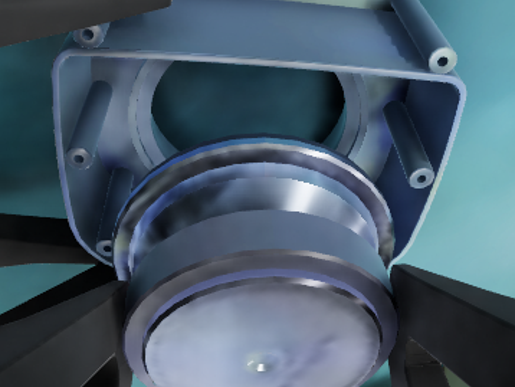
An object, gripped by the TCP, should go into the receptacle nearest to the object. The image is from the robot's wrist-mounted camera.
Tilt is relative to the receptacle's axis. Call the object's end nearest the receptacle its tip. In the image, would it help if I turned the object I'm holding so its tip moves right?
Yes
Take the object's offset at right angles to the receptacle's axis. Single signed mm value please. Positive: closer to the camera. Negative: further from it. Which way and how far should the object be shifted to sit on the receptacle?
2.9
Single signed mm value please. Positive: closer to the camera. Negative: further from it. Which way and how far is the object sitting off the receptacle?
-2.9
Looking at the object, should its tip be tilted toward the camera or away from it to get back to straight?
toward
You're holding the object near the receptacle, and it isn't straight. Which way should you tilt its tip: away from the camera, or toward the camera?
toward
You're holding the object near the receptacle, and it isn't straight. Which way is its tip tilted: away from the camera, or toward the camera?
away
